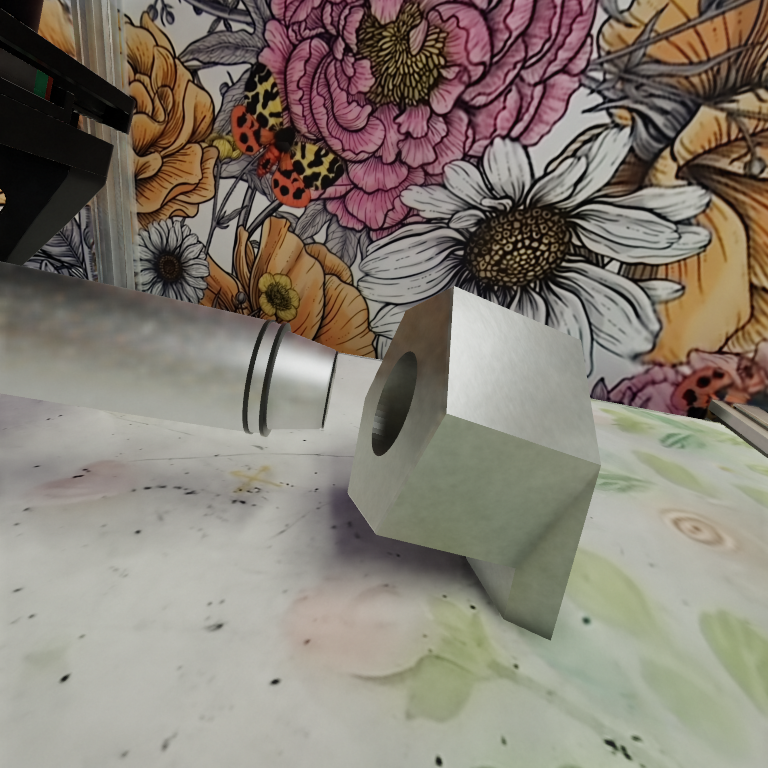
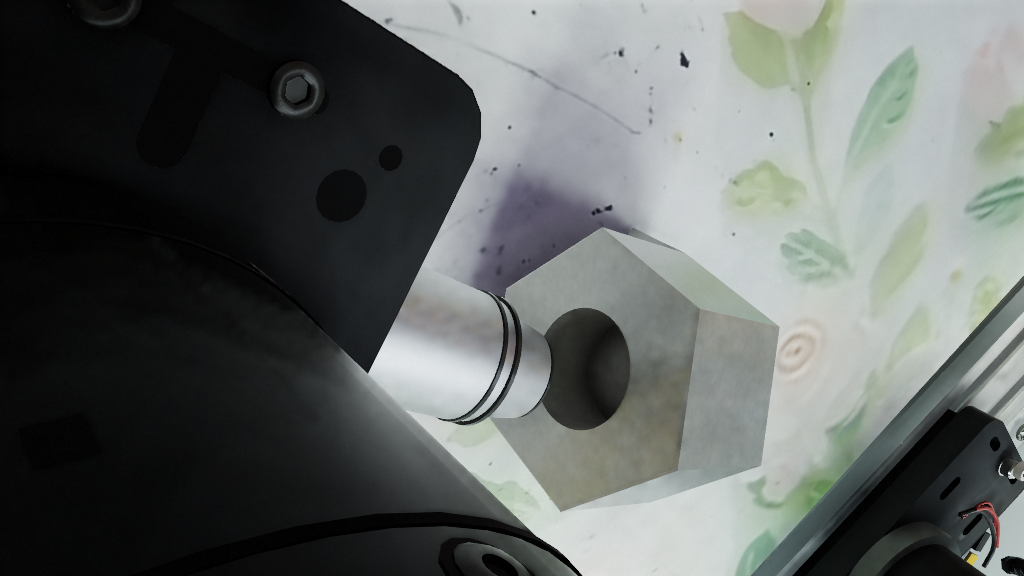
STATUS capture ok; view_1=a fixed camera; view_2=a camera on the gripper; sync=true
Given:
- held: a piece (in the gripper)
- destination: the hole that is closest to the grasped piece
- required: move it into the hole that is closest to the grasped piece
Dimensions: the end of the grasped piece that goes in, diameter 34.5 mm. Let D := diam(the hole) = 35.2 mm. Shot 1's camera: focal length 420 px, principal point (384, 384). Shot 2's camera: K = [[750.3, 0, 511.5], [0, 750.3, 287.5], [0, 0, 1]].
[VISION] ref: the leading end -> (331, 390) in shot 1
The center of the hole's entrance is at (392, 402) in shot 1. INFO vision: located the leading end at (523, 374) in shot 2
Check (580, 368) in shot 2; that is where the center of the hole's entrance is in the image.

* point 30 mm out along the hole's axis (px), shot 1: (303, 373)
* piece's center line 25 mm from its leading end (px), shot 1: (248, 374)
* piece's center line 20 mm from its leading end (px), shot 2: (465, 355)
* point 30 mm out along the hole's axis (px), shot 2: (506, 361)
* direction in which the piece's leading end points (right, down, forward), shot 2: [0.75, 0.31, 0.59]
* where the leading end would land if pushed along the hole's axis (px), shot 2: (572, 378)
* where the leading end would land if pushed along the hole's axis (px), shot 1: (393, 410)

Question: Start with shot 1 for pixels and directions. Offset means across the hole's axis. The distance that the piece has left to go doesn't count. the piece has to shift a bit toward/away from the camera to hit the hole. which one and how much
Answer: away, 3.3 mm

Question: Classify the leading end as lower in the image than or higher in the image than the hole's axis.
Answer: lower

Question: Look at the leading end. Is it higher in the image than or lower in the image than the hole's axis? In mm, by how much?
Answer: 2.1 mm lower

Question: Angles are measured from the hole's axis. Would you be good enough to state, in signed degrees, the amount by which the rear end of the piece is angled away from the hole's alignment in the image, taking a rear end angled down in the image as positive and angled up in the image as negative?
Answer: +7.5°

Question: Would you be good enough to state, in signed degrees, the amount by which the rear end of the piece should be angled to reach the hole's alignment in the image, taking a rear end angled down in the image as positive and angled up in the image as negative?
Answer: -7.5°

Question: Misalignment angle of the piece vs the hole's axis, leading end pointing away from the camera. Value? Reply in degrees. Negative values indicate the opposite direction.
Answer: -9.3

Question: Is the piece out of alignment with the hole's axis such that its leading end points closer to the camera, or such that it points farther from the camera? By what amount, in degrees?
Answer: 9.3° closer

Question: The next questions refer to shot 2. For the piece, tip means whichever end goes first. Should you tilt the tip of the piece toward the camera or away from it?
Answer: away
